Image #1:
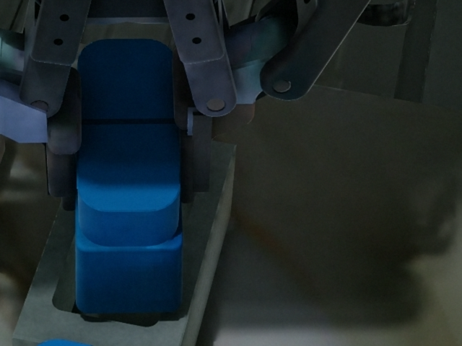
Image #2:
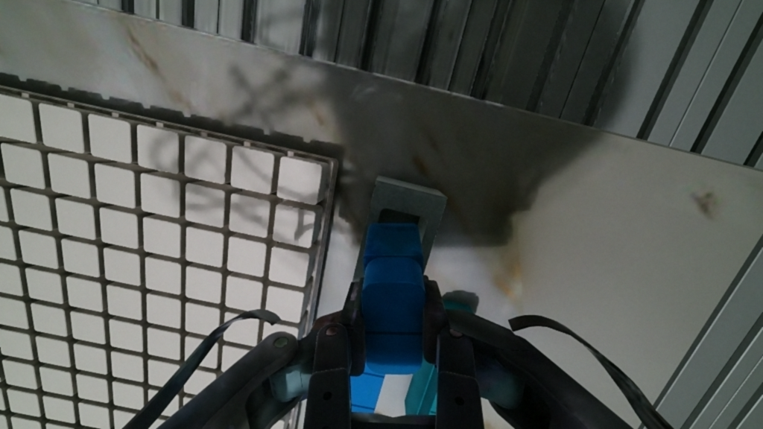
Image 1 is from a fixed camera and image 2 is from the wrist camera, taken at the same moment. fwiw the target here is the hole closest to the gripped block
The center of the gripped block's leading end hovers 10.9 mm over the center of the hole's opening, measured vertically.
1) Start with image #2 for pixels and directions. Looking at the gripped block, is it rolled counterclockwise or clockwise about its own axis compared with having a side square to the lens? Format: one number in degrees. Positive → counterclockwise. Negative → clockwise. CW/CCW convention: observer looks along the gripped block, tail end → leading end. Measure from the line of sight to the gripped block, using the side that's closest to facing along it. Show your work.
Across its leading end, its midline runs from (370, 265) to (417, 265)
Square to the camera, that would run from (370, 264) to (417, 265)
So it's rolled about 0°
Answer: 0

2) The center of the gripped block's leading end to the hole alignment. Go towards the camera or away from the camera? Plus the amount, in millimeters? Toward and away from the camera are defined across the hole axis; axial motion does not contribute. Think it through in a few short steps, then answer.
Image #2: leading end at (393, 265), hole at (393, 255)
Image #1: leading end at (127, 223), hole at (127, 239)
Let g be the gap along the axis, d the offset away from image #2's camera, and s the offset to the right in image #2
s ≈ -0.3 mm
In image #2 it looks 6.7 mm out along the axis: 0.4 g + 0.92 d = 6.7
In image #1 it looks 5.0 mm out along the axis: 0.64 g - 0.76 d + 0.05 s = 5.0
Solving: g = 10.9 mm, d = 2.6 mm
Answer: 2.6 mm towards

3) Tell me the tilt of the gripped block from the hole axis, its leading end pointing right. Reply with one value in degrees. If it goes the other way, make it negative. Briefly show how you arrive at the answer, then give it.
Leading end at (393, 265)
50 mm back along its center line: (393, 322)
If it were straight, that would be at (395, 309)
The difference has a component of 1.8 px left
At about 2.0 px/mm, that's 1.8 / 2.0 = 0.9 mm
Its tail end leans asin(0.9 / 50) = 1° that way, so its leading end points right
Answer: 1

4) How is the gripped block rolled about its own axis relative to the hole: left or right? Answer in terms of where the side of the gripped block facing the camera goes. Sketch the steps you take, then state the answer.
Across its leading end, its midline runs from (370, 265) to (417, 265)
Matched to the hole, that would run from (370, 260) to (416, 270)
So it's rolled about 15° left
Answer: Left

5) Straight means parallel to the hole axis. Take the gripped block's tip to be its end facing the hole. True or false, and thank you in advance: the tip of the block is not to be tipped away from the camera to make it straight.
False

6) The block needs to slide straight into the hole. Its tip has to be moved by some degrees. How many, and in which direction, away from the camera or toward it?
9 degrees, away from the camera.
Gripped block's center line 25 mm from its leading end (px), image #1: (127, 180)
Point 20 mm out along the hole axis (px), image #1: (128, 198)
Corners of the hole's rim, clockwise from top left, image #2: (381, 207), (428, 218), (404, 299), (361, 289)
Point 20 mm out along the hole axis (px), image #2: (394, 267)
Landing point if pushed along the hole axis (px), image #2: (393, 258)
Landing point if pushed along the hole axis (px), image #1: (127, 245)
